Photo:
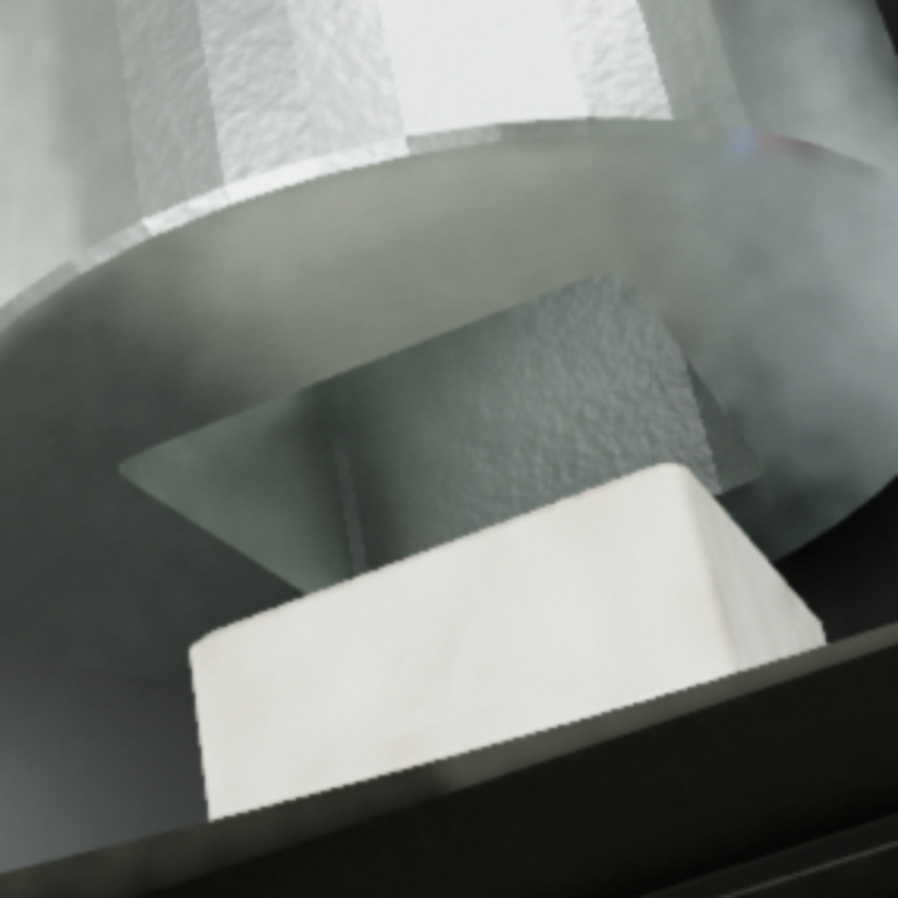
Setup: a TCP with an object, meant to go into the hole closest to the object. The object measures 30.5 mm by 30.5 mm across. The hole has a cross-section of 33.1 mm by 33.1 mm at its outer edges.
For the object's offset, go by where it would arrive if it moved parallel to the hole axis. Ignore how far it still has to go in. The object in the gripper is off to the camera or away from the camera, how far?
To the camera, 2.3 mm.
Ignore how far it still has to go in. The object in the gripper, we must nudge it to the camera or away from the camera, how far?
Away from the camera, 2.3 mm.
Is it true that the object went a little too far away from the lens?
No
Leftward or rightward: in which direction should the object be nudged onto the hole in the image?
Leftward
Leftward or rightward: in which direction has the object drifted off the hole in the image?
Rightward
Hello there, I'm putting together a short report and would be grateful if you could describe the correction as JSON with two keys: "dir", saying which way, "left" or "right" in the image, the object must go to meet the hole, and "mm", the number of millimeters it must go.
{"dir": "left", "mm": 1.7}
